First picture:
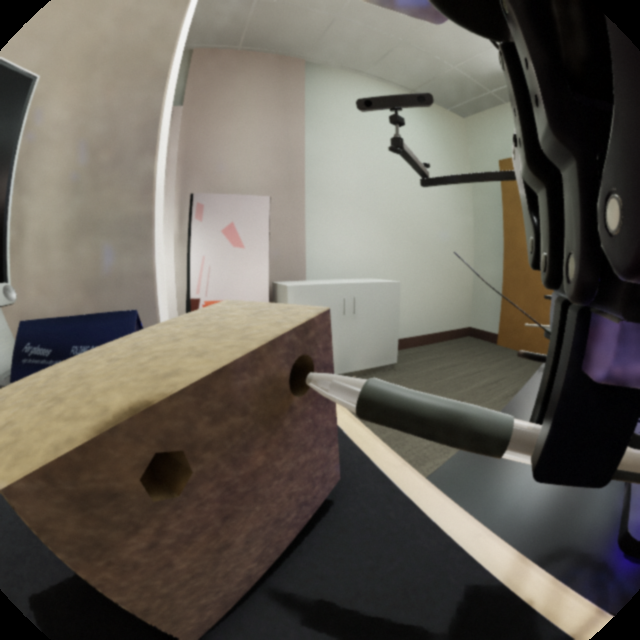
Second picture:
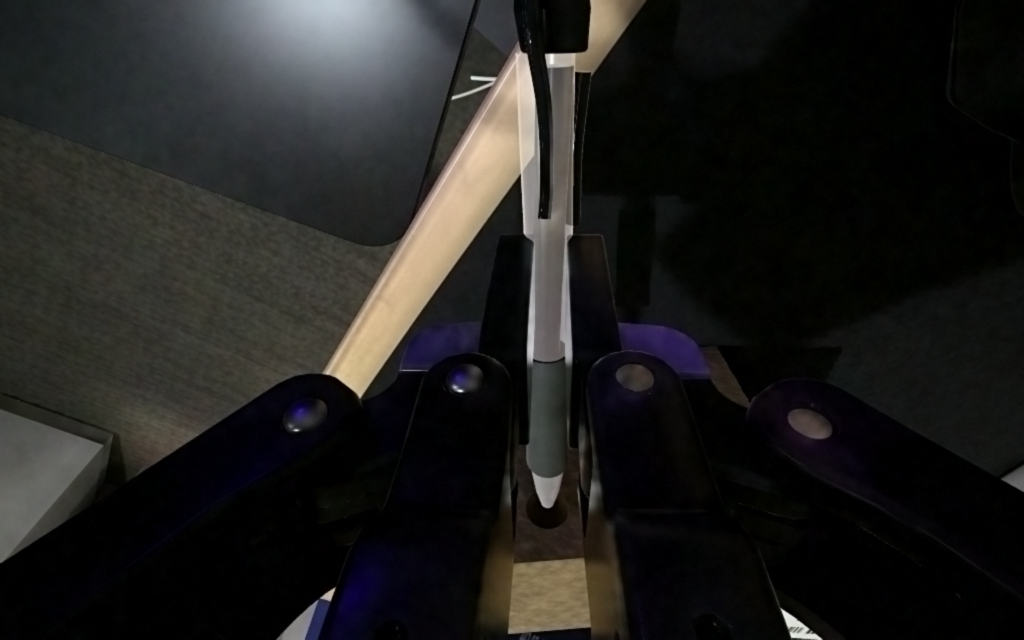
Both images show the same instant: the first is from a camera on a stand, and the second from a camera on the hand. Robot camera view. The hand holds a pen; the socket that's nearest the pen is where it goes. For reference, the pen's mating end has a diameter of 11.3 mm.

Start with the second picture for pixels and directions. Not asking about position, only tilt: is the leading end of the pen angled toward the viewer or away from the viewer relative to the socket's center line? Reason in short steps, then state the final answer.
If it were straight, the pen would be seen about 30° from end-on
It's seen about 37° from end-on
Its tail end leans 37 - 30 = 7° away from the viewer, so its leading end points toward the viewer
=> Toward

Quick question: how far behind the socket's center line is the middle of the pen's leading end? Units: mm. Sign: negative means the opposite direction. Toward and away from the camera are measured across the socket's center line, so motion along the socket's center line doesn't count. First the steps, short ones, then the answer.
The second picture: leading end at [547, 502], socket at [547, 508]
The first picture: leading end at [309, 378], socket at [302, 375]
Let g be the gap along the axis, d the offset away from the second picture's camera, and s the offset to the right in the second picture
s ≈ 0.0 mm
In the second picture it looks 1.4 mm out along the axis: 0.49 g + 0.87 d = 1.4
In the first picture it looks 2.1 mm out along the axis: 0.85 g + 0.24 d - 0.48 s = 2.1
Solving: g = 2.4 mm, d = 0.3 mm
=> +0.3

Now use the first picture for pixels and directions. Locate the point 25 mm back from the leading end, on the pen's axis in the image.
[392, 406]

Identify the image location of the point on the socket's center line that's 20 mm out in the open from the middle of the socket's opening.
[367, 390]

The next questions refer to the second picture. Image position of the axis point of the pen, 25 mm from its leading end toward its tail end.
[547, 442]

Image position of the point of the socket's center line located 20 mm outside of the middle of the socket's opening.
[547, 468]

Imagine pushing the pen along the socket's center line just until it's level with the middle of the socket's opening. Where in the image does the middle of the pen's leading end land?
[547, 507]

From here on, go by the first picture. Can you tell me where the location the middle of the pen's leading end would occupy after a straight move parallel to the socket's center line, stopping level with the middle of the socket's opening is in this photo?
[302, 376]

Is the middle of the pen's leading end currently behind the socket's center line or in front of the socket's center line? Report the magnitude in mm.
0.1 mm behind

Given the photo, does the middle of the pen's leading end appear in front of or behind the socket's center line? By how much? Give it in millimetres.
0.1 mm behind
